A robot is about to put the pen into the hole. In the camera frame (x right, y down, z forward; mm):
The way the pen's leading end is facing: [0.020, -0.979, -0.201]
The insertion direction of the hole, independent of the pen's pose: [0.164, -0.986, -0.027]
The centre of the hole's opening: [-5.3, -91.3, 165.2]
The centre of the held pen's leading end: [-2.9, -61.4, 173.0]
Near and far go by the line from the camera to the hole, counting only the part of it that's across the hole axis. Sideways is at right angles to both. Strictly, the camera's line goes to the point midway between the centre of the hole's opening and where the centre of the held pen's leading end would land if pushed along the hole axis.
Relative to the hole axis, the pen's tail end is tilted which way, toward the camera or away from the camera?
away
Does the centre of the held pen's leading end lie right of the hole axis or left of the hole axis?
right
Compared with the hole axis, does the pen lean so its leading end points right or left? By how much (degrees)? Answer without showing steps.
left, 9 degrees
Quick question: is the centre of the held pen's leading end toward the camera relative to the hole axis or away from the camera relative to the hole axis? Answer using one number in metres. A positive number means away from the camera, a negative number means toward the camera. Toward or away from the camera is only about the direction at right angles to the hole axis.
0.0062
